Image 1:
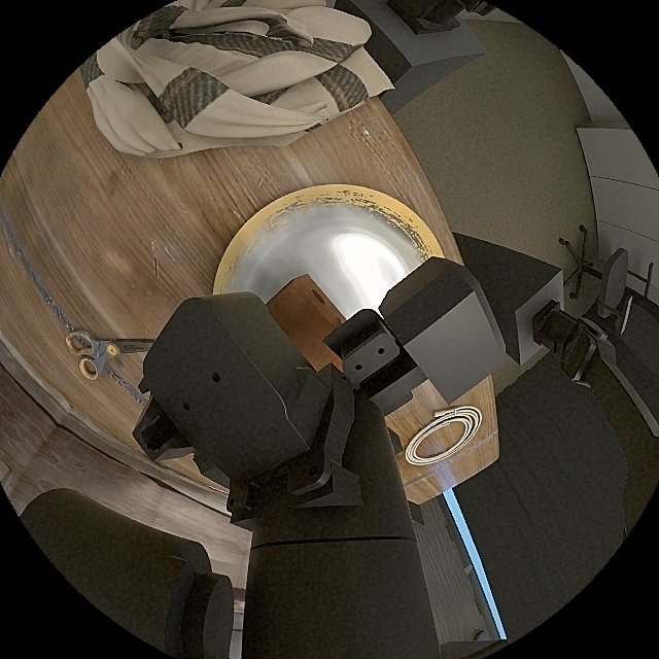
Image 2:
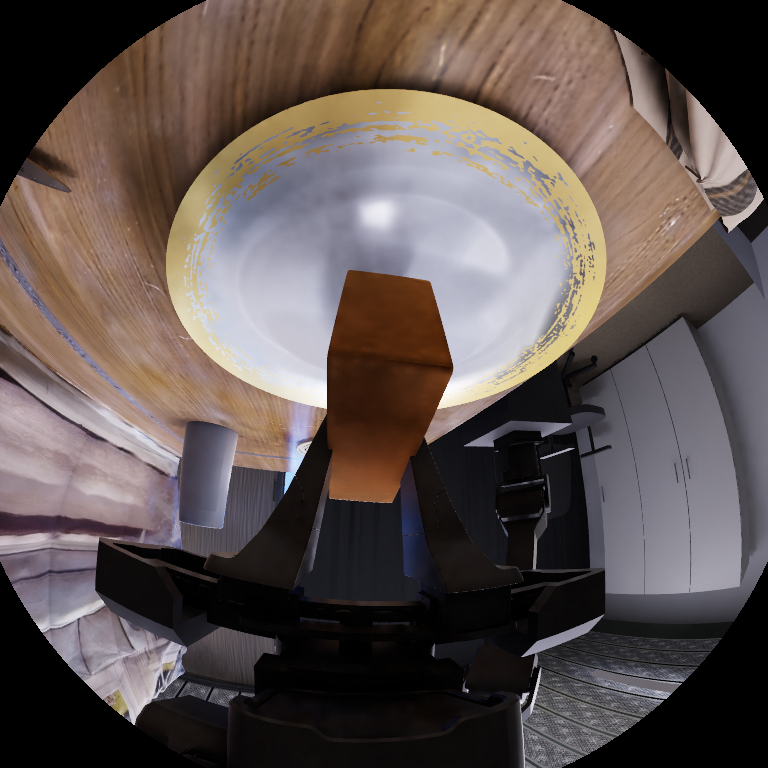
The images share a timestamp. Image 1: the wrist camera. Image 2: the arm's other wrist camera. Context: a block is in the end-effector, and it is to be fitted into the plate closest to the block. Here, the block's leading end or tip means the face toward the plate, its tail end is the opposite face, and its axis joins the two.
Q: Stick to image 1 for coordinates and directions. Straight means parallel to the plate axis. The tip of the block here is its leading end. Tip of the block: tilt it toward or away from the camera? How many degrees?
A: Toward, 15°

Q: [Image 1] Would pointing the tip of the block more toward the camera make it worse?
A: No

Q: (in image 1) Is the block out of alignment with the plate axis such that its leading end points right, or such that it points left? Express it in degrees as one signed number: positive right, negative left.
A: +9

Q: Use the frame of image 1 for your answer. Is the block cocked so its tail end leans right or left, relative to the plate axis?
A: Left

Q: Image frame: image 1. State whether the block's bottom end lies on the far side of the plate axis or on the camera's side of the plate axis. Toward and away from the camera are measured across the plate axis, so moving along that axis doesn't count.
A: Camera's side

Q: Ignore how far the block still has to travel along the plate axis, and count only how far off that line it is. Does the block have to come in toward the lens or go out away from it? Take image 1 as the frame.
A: out
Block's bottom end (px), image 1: (329, 326)
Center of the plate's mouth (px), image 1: (339, 316)
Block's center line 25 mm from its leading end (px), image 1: (326, 335)
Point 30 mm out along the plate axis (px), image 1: (344, 329)
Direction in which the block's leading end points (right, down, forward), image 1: [0.10, -0.29, 0.95]
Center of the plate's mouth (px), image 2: (387, 335)
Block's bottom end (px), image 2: (374, 363)
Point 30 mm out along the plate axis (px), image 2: (388, 381)
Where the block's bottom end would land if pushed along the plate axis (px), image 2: (374, 322)
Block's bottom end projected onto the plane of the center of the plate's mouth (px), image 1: (325, 314)
